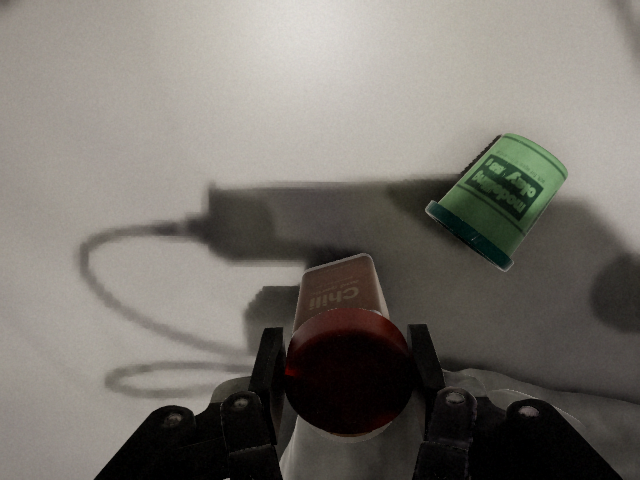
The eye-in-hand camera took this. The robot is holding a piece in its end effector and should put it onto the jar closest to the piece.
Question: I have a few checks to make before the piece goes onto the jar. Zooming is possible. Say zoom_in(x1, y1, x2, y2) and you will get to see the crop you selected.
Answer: zoom_in(240, 150, 570, 480)
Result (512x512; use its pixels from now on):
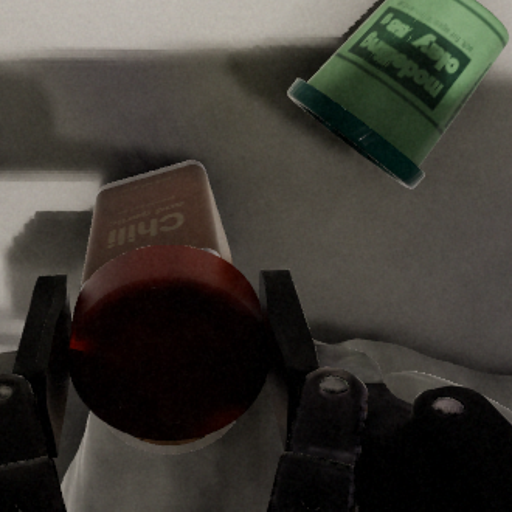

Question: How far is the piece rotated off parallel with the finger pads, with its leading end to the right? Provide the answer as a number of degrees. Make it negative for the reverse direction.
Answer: 0

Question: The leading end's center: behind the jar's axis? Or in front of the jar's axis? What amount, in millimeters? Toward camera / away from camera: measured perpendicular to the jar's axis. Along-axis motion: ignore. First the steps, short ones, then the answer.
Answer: Leading end at x=167, y=324, jar at x=169, y=393
Gap along the axis ≈ 7.6 mm
Pushed straight on, it lands at x=166, y=308
Its miss has a component of 85.6 px toward the viewer
Scale that way ≈ 3.48 px/mm
Offset = 85.6 / 3.48 = 24.6 mm
Answer: in front, 24.6 mm

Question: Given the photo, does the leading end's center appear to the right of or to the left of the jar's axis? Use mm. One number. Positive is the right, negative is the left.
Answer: -0.1

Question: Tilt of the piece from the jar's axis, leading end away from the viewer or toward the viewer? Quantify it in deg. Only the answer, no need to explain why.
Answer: toward, 4°

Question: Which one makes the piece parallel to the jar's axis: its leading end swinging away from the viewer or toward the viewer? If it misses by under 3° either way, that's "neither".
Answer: away
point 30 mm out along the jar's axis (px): x=171, y=479
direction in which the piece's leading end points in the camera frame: [0.04, -0.39, 0.92]
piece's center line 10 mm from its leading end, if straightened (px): x=167, y=349
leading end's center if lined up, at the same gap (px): x=169, y=413
